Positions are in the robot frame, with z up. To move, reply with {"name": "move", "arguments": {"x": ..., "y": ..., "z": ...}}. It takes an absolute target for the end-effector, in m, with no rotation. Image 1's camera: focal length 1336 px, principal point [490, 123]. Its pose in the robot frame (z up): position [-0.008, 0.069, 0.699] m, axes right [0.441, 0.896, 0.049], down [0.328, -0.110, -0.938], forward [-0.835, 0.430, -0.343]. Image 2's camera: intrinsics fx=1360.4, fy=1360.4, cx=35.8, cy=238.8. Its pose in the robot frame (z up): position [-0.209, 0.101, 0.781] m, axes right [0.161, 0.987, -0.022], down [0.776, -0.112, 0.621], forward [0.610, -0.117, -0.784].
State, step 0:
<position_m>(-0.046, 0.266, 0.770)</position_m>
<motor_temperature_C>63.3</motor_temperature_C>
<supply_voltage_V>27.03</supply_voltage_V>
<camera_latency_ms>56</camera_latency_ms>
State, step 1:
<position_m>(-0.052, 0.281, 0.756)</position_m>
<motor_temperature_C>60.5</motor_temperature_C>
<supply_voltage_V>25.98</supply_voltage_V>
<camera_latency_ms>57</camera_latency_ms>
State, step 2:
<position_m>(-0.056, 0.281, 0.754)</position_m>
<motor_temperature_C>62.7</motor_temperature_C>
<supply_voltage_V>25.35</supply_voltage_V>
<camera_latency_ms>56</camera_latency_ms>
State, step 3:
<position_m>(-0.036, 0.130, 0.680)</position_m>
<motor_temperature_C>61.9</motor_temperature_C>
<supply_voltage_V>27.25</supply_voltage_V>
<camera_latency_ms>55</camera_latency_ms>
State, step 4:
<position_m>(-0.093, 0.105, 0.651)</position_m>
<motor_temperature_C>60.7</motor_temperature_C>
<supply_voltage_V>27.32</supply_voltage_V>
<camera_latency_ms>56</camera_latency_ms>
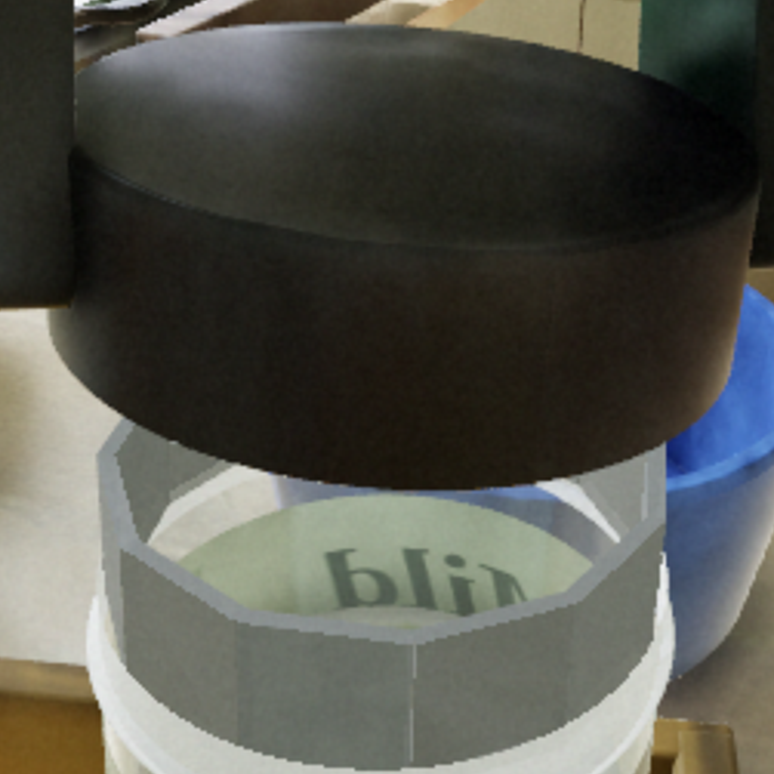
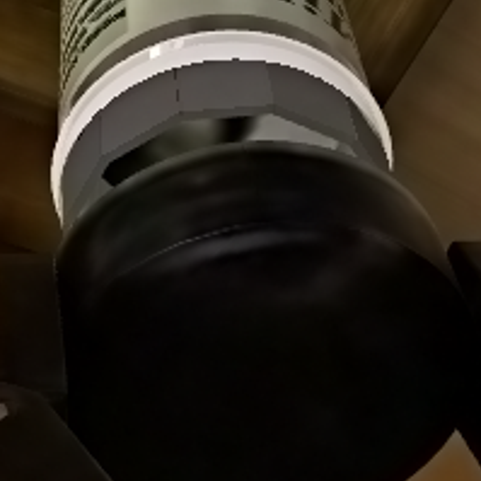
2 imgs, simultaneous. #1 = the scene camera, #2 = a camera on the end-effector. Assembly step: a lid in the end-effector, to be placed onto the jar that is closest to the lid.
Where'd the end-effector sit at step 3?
(-0.036, 0.130, 0.680)
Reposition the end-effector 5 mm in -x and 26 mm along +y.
{"name": "move", "arguments": {"x": -0.098, "y": 0.131, "z": 0.651}}
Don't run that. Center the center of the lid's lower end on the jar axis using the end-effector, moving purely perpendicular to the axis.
{"name": "move", "arguments": {"x": -0.093, "y": 0.105, "z": 0.651}}
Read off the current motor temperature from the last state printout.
60.7 C
